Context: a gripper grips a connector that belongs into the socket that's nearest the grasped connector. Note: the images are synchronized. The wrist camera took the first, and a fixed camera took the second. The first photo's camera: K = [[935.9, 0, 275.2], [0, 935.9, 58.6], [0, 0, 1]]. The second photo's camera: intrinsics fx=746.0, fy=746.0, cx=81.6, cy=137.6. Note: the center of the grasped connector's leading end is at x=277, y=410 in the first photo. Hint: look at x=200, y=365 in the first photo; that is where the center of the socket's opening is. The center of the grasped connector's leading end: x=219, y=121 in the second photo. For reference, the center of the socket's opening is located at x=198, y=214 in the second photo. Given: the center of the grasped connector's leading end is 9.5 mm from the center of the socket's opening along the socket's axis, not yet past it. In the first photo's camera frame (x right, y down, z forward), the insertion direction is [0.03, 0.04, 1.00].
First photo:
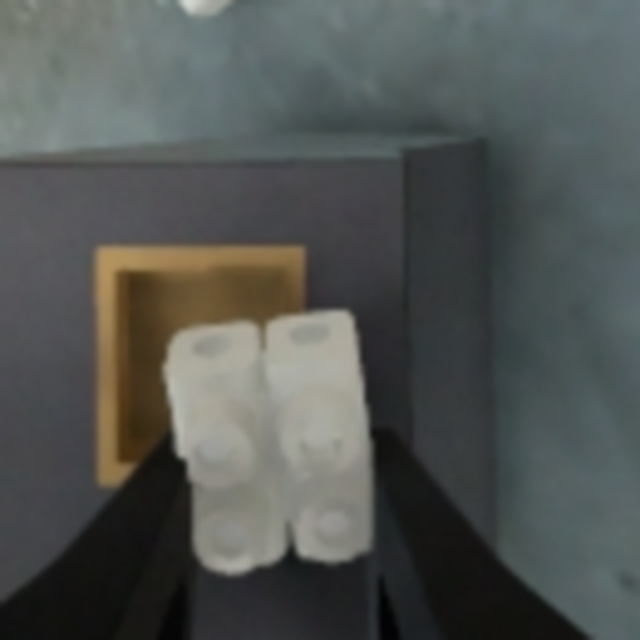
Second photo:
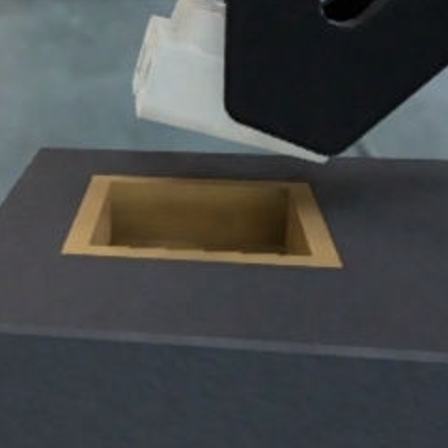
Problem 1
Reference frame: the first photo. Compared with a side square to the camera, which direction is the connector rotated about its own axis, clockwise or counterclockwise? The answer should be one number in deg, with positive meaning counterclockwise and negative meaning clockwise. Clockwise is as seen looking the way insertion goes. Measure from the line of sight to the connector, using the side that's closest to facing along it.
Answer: 10
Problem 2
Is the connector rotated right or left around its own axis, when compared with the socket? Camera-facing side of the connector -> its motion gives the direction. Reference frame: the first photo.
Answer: left
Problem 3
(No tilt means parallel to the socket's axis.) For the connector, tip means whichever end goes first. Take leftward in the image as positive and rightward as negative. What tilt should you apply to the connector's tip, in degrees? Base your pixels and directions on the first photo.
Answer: -4°
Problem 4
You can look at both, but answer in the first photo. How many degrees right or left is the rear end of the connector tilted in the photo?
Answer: 4° right.
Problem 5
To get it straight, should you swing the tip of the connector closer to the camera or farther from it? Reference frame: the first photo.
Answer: farther
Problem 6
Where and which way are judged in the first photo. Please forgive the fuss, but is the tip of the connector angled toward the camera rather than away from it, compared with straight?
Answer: Yes
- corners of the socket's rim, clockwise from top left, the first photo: x=115, y=269, x=284, y=267, x=287, y=463, x=116, y=463
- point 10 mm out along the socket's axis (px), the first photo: x=191, y=389
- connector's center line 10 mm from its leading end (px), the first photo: x=275, y=464
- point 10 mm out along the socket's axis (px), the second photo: x=200, y=137
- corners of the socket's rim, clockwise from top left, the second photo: x=110, y=181, x=289, y=188, x=312, y=256, x=88, y=245
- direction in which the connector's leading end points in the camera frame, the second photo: [-0.24, 0.92, 0.30]
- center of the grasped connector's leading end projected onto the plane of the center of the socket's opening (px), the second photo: x=217, y=187
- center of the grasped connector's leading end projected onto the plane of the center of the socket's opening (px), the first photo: x=279, y=385
